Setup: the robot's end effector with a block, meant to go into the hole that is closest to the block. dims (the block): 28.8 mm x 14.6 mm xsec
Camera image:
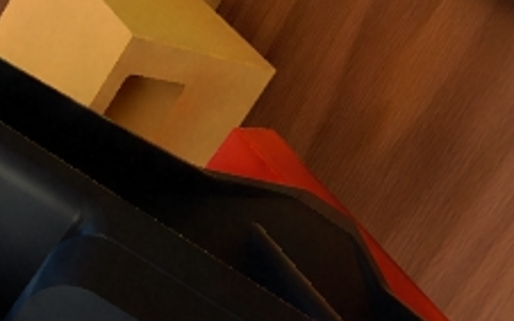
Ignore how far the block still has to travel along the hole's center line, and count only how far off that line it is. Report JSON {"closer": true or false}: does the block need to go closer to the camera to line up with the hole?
{"closer": true}
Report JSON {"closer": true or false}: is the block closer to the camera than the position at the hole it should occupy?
{"closer": false}
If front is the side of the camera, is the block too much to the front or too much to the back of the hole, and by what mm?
Too much to the back, 8 mm.
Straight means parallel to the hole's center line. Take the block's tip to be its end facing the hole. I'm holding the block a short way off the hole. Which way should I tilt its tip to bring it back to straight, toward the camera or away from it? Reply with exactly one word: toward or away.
away
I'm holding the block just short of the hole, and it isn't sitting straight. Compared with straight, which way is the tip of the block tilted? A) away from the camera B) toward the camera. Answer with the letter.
B
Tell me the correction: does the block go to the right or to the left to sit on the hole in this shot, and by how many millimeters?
To the left, 11 millimeters
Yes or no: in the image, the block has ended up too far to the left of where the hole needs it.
No
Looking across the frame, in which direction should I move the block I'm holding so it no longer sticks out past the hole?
To the left.
